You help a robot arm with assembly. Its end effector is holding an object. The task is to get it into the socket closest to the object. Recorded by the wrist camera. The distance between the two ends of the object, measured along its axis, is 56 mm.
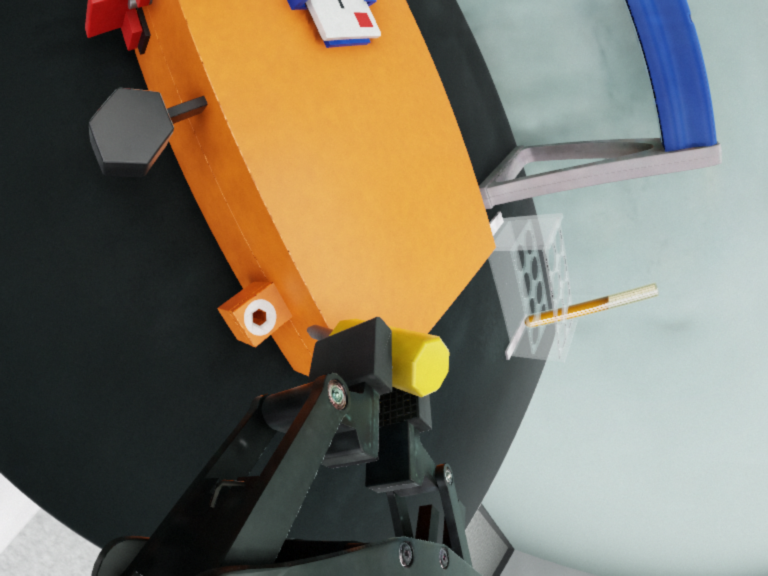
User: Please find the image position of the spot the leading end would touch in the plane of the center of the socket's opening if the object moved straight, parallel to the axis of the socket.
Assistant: [273, 321]
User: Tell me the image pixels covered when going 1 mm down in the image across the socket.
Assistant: 2.4
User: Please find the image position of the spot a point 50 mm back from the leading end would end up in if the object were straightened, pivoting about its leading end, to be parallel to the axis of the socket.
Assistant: [421, 352]
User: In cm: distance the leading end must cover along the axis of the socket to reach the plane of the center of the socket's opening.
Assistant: 2.8 cm
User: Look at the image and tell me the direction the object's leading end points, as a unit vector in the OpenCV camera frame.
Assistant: [-0.68, -0.07, 0.73]
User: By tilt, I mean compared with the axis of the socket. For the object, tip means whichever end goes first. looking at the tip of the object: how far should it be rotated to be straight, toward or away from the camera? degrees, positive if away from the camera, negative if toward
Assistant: -2°
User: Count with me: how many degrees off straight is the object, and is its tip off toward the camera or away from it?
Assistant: 2 degrees, away from the camera.
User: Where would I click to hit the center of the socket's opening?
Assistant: [260, 317]
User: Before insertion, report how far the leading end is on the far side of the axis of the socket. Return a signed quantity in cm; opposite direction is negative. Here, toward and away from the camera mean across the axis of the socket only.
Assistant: 0.7
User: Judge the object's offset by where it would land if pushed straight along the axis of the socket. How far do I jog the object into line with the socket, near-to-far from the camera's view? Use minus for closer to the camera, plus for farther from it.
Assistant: -7 mm
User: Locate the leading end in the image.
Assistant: [309, 329]
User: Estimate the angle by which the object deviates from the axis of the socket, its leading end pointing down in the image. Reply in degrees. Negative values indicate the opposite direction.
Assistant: -3
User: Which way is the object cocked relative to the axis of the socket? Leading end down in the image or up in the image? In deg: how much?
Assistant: Up, 3°
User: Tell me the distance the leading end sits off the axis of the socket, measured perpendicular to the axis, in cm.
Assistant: 0.7 cm
